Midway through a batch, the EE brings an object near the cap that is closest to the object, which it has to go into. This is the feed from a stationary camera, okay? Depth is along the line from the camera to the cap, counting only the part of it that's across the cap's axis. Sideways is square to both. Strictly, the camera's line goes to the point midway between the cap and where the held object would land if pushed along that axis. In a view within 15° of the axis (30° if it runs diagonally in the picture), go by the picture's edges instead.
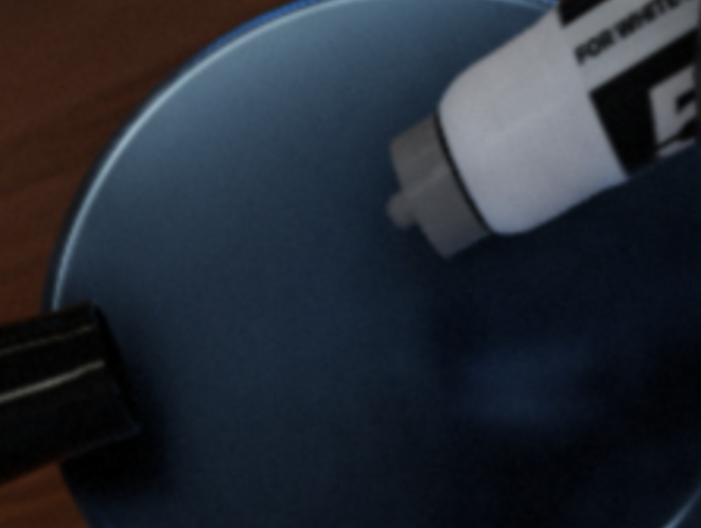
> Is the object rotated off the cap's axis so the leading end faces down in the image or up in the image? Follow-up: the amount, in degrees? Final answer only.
Down, 12°

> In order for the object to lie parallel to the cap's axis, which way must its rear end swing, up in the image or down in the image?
Down

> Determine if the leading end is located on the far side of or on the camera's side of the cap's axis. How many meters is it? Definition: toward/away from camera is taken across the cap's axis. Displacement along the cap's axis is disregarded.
Hard to tell from this view: probably between 0.0070 m to the camera's side and 0.0050 m to the far side. A closer look or another angle would help.

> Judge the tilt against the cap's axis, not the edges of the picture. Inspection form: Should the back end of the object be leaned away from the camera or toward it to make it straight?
The back end should be leaned 19° away from the camera.

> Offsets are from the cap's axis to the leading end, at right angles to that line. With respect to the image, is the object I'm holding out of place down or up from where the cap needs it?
up

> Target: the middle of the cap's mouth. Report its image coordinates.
[116, 366]

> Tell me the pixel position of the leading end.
[389, 218]

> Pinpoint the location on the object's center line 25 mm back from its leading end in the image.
[615, 81]

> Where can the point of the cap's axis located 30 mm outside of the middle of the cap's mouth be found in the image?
[368, 282]

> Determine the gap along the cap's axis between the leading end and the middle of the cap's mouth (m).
0.0336 m

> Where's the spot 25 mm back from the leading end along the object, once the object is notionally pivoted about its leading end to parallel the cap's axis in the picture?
[621, 139]

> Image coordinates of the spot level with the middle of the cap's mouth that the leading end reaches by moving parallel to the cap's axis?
[95, 318]

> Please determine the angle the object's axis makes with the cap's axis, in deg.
22°
